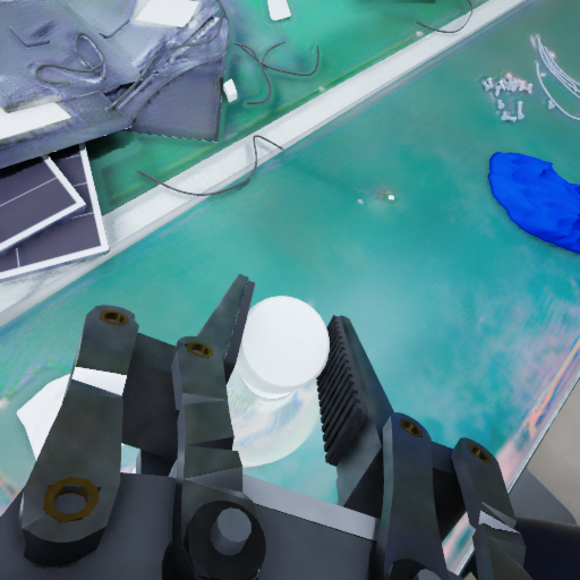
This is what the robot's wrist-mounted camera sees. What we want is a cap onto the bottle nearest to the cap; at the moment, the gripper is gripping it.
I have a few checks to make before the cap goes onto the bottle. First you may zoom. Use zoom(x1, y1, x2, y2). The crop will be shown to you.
zoom(170, 250, 360, 440)
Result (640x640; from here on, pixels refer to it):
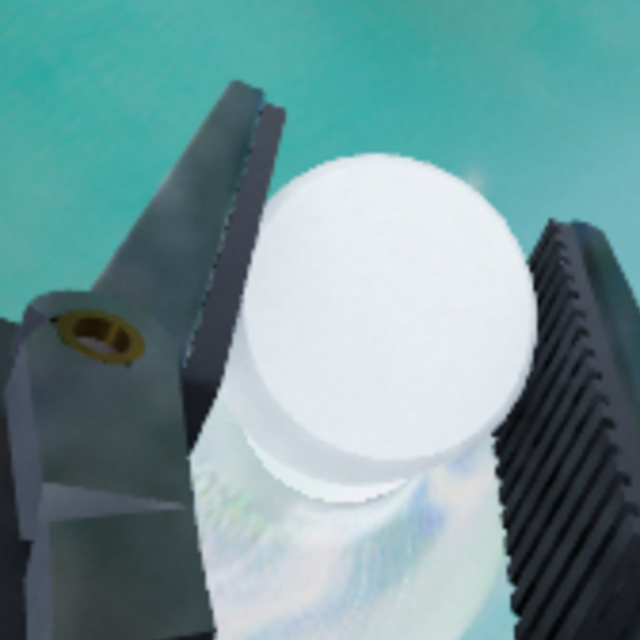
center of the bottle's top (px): (342, 396)
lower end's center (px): (355, 330)
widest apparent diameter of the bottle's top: 207 px
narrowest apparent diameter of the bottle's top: 201 px
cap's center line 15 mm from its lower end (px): (386, 309)
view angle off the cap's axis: 16 degrees
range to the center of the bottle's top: 19.6 cm
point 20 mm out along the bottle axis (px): (360, 360)
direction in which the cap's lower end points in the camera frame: [-0.26, 0.29, 0.92]
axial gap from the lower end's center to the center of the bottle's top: 0.0377 m
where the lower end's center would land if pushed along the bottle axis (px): (322, 405)
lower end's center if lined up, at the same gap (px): (378, 320)

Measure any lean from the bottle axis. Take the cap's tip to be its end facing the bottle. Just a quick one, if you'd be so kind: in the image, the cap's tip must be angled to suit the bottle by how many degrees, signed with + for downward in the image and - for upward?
+7°

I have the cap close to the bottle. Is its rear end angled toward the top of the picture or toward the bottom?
Bottom

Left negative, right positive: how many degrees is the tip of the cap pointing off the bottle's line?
-6°

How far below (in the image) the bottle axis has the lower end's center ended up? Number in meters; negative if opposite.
0.0013

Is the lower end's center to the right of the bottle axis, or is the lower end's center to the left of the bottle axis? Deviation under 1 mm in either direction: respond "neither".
left

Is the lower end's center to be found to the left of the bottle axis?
yes
